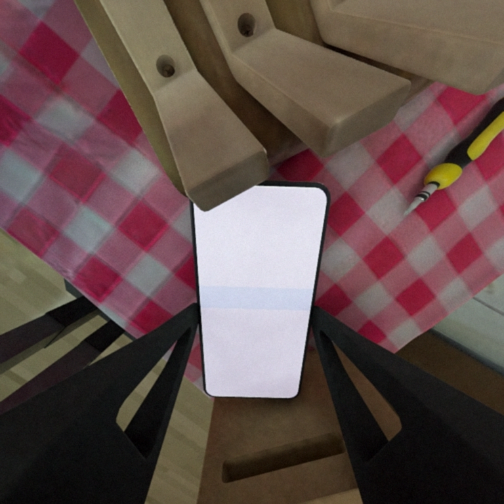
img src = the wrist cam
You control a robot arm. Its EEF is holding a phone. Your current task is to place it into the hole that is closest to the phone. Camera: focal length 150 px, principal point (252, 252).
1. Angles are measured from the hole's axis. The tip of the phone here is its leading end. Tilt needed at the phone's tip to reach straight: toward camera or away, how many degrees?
Toward, 7.8°

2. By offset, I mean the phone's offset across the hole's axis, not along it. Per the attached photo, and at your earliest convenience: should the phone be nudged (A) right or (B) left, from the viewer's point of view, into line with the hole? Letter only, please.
A

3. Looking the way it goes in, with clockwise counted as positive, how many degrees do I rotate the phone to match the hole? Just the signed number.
-3.7

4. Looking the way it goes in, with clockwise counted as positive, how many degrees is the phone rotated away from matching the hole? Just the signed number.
+3.7

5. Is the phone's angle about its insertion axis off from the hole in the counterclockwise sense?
No.

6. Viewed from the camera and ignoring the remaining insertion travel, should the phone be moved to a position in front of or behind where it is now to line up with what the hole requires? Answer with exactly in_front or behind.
in_front

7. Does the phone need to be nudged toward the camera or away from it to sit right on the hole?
Toward it

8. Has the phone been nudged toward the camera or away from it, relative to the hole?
Away from it

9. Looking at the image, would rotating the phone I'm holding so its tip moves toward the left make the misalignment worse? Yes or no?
Yes

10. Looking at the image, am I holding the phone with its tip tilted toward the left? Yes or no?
Yes

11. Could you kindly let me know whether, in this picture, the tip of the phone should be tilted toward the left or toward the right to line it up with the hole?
The tip should be tilted toward the right.
